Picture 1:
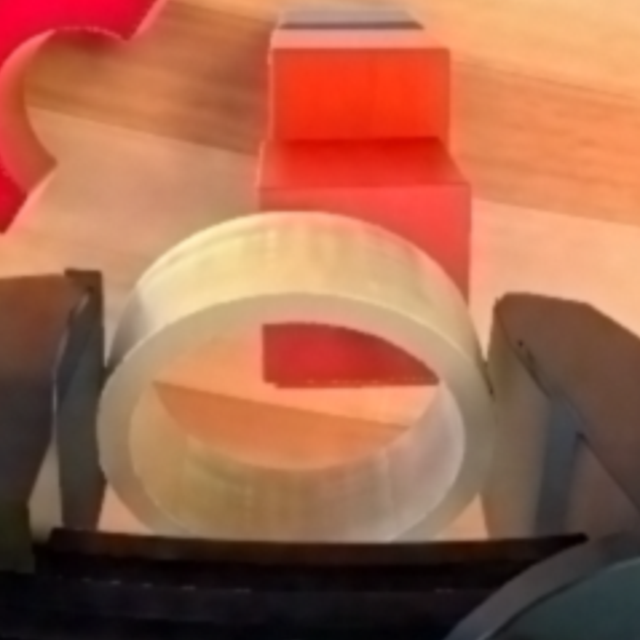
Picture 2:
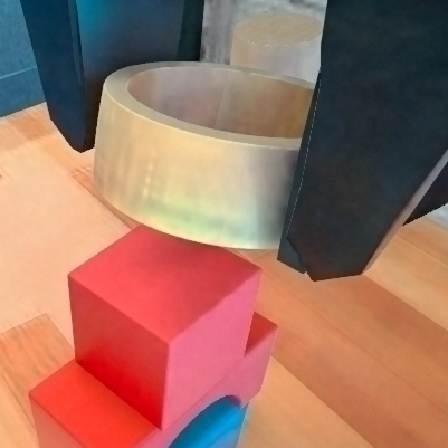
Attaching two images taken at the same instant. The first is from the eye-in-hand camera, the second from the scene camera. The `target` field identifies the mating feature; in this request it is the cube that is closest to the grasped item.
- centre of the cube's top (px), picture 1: (366, 289)
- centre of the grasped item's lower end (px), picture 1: (295, 365)
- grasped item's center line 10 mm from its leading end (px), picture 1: (296, 423)
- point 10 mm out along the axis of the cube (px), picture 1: (372, 315)
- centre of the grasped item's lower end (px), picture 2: (211, 187)
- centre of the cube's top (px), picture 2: (162, 269)
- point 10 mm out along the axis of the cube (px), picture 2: (164, 231)
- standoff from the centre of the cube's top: 24.8 mm
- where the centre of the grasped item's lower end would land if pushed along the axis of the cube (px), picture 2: (200, 292)
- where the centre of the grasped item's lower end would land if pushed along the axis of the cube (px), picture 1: (293, 290)
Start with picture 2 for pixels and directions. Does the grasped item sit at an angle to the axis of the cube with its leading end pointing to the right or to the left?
left
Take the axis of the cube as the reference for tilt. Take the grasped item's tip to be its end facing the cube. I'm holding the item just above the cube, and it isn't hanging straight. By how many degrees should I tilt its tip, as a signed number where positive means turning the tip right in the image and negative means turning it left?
9°
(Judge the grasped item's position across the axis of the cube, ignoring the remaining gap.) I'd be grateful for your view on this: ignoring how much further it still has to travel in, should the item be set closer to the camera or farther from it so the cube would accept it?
farther
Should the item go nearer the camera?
No
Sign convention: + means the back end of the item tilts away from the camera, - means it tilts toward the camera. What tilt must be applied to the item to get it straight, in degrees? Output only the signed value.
-11
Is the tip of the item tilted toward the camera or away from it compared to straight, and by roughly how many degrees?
Toward the camera, 11°
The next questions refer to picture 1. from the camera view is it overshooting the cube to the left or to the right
to the left
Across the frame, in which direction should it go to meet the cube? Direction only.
right
